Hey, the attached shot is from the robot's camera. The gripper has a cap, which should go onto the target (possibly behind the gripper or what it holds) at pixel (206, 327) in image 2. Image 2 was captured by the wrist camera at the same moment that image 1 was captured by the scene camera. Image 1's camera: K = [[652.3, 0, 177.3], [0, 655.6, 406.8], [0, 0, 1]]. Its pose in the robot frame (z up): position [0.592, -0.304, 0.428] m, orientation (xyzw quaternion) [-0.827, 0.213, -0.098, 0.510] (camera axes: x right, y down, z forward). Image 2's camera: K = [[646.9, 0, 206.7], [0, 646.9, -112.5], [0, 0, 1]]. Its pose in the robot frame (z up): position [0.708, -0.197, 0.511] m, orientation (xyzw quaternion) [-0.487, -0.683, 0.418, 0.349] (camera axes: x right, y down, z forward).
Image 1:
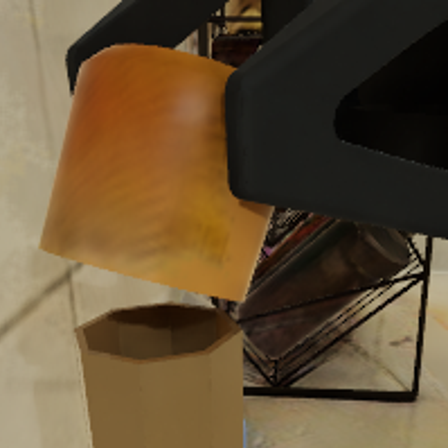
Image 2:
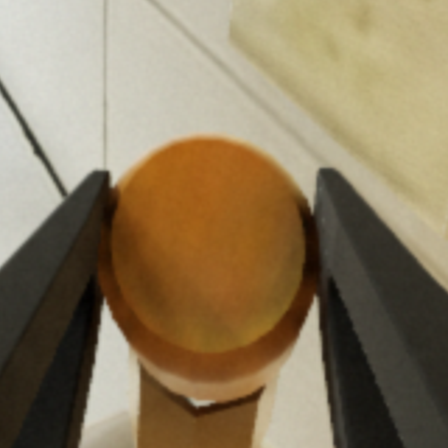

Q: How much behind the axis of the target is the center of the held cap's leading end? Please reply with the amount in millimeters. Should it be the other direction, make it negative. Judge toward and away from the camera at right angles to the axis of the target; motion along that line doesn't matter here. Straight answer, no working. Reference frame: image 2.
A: 1.7
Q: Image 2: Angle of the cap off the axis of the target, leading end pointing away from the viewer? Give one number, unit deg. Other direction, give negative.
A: 23
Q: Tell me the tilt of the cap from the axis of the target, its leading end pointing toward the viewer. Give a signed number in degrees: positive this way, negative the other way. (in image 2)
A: -23
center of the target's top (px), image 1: (156, 329)
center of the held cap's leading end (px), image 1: (143, 274)
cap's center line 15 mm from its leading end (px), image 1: (166, 177)
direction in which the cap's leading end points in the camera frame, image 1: [-0.25, 0.94, 0.22]
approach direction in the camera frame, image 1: [0.06, 0.89, 0.46]
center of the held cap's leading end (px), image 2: (211, 283)
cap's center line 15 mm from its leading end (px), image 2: (214, 260)
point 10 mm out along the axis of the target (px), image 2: (210, 291)
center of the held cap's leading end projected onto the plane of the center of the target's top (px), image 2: (207, 318)
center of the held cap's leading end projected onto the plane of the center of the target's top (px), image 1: (147, 332)
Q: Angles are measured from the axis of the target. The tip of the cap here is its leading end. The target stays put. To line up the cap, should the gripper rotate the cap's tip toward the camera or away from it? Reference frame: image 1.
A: Rotate the tip 13° away from the camera.
